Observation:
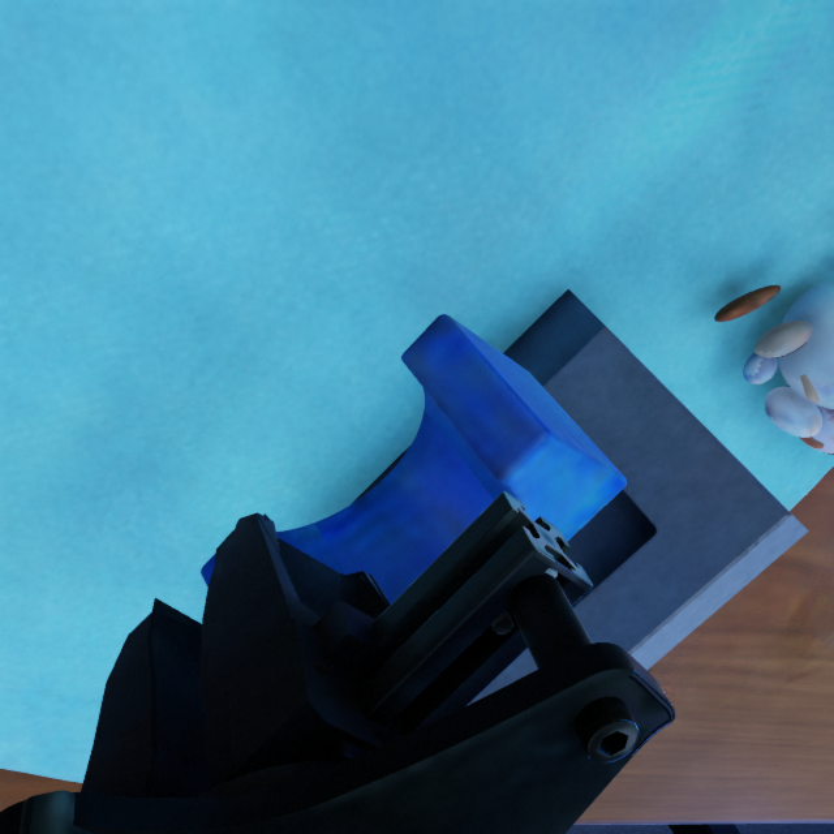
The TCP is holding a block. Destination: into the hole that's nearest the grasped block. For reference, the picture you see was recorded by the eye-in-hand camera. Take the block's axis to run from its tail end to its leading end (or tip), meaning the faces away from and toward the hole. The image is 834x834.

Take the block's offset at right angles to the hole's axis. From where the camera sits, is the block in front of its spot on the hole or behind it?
in front
